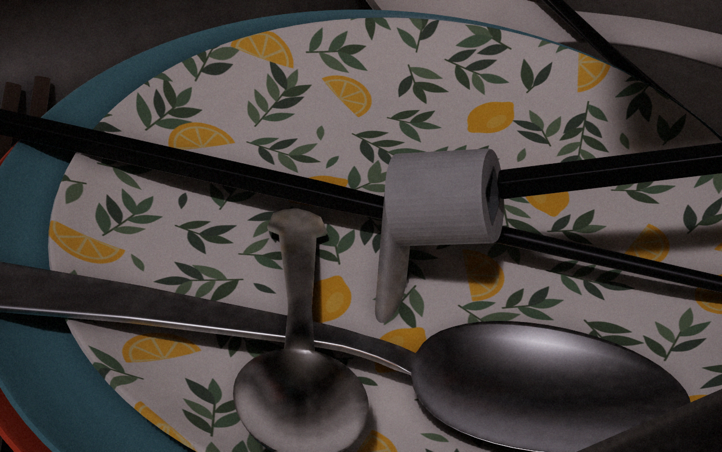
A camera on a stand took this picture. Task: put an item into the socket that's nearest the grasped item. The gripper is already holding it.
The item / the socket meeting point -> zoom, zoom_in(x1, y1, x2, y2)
zoom_in(460, 120, 600, 260)
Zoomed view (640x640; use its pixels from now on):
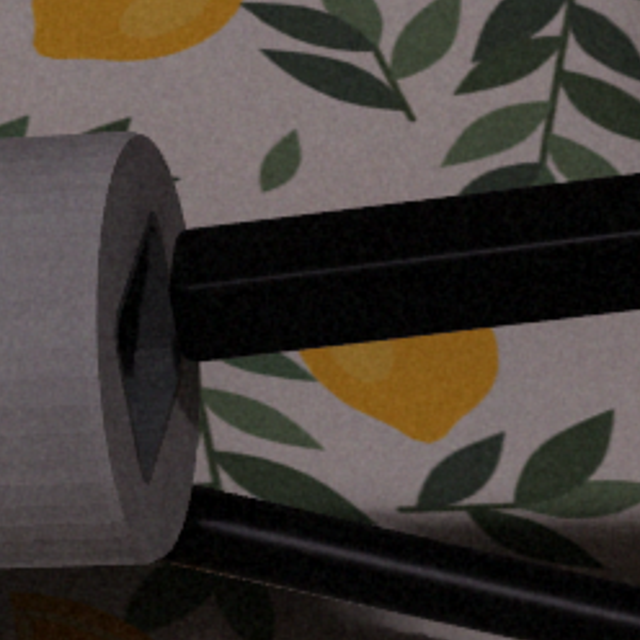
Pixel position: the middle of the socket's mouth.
(150, 347)
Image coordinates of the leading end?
(176, 297)
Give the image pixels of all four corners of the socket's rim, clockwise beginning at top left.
(154, 214), (183, 362), (145, 481), (115, 330)
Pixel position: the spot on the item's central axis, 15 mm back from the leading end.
(456, 263)
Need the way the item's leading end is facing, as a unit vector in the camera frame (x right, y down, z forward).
[-0.97, 0.11, 0.23]
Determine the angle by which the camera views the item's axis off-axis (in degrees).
83°
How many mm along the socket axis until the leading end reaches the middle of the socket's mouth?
1.3 mm
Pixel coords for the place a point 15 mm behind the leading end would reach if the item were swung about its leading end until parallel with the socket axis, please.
(454, 284)
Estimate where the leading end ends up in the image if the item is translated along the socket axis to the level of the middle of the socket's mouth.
(152, 298)
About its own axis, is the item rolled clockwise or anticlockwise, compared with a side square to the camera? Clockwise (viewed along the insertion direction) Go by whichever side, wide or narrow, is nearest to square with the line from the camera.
anticlockwise
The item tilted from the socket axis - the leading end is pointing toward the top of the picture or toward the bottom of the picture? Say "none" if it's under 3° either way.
down
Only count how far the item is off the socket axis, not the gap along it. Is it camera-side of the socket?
No.
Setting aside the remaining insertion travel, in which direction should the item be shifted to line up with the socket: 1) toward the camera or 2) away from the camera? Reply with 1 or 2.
1
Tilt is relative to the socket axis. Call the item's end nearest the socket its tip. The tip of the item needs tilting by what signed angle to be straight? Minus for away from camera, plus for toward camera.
-6°
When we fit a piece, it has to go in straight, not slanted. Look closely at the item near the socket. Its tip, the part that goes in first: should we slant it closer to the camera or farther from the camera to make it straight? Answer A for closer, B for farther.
B
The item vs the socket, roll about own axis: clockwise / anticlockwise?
clockwise
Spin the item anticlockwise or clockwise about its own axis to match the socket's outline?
anticlockwise
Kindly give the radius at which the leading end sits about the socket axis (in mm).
2.8 mm
